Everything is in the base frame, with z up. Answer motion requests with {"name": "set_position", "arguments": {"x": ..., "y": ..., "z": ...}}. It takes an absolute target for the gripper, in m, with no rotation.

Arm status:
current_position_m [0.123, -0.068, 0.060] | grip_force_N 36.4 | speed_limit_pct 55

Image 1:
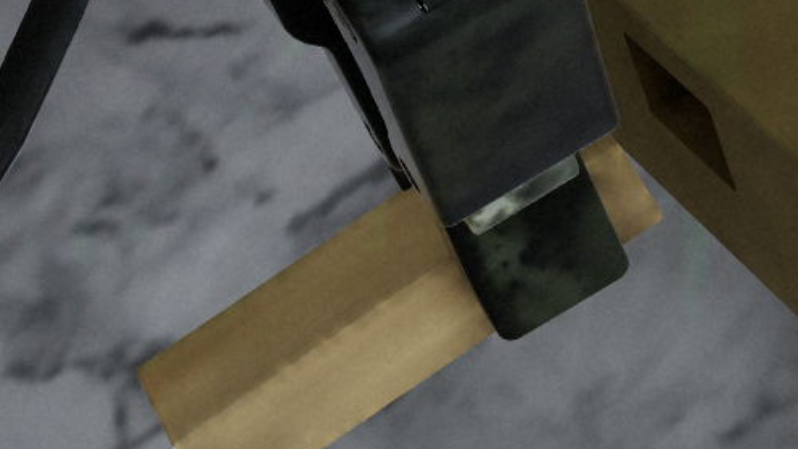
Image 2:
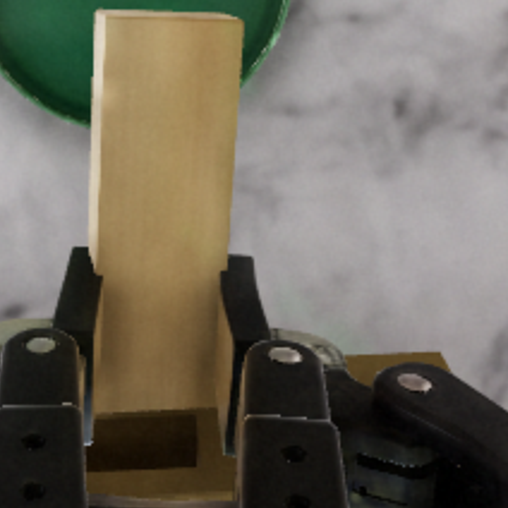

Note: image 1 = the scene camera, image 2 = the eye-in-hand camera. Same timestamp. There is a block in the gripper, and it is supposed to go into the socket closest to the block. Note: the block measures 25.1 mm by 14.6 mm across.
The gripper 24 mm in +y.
{"name": "set_position", "arguments": {"x": 0.123, "y": -0.044, "z": 0.060}}
